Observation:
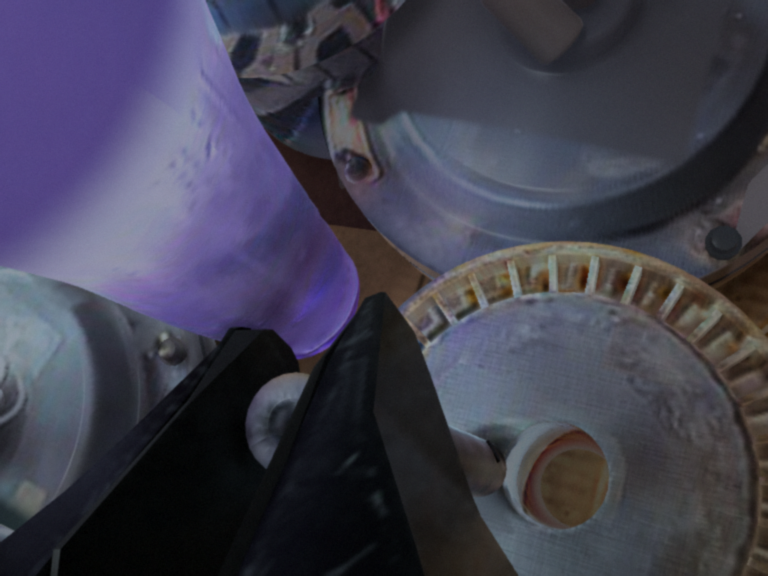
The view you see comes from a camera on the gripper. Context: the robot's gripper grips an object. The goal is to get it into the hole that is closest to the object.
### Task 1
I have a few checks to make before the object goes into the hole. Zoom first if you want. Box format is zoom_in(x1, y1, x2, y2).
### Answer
zoom_in(360, 206, 730, 576)
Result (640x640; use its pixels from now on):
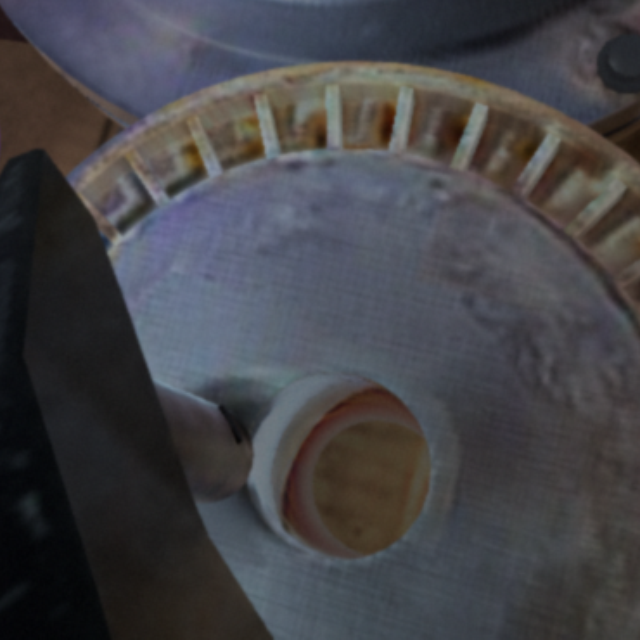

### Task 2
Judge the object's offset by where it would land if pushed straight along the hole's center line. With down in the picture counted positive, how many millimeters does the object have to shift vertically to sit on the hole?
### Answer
1 mm

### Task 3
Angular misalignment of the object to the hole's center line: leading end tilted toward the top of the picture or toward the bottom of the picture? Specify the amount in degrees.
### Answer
Up, 1.0°

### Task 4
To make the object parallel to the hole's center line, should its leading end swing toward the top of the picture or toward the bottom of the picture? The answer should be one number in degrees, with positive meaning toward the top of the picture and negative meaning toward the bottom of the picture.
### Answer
-1.0

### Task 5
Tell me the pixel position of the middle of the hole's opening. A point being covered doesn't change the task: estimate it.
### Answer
(335, 464)

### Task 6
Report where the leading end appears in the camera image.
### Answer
(205, 453)

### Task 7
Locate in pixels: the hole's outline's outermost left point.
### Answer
(243, 465)

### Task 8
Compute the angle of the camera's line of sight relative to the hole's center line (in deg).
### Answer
6.5°

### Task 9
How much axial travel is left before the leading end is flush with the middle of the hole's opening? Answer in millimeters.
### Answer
Unclear from nearly end-on: roughly 0 to 22 mm. A look from the side would settle it.

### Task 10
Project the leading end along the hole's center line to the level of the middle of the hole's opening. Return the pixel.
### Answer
(223, 459)
